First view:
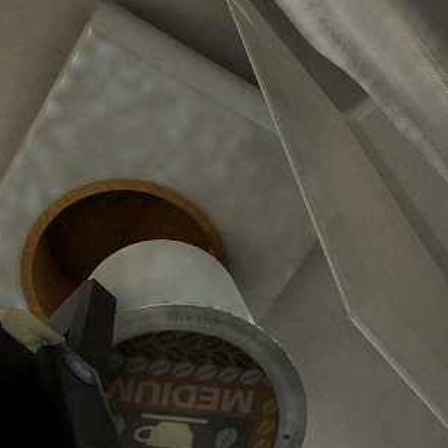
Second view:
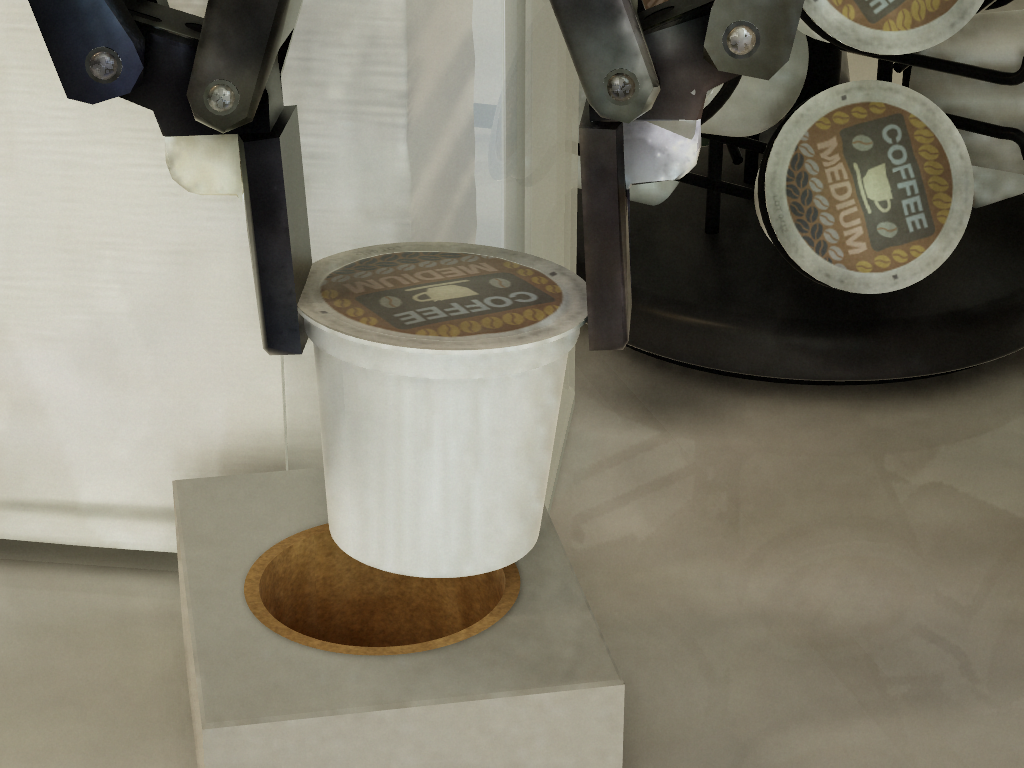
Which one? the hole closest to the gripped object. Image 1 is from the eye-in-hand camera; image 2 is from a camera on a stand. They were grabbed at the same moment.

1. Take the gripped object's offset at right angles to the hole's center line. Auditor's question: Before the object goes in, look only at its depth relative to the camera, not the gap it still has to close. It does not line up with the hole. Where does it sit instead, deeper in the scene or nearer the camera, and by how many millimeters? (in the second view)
Deeper in the scene, 1.4 mm
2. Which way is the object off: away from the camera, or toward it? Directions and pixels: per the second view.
away
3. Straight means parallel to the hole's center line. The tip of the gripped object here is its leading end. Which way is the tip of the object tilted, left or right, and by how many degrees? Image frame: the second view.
Left, 3 degrees
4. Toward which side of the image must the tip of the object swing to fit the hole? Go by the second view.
Right
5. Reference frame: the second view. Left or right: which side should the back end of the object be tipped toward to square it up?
Left
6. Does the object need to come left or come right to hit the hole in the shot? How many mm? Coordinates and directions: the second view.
Left, 9.2 mm
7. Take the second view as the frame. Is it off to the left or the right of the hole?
right
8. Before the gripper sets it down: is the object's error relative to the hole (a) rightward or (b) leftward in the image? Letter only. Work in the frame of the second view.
a
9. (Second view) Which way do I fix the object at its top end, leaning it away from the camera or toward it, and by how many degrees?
Toward the camera, 2°
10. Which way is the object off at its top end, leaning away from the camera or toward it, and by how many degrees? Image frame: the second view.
Away from the camera, 2°
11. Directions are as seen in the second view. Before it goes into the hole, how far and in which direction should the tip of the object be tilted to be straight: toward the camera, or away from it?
2° away from the camera
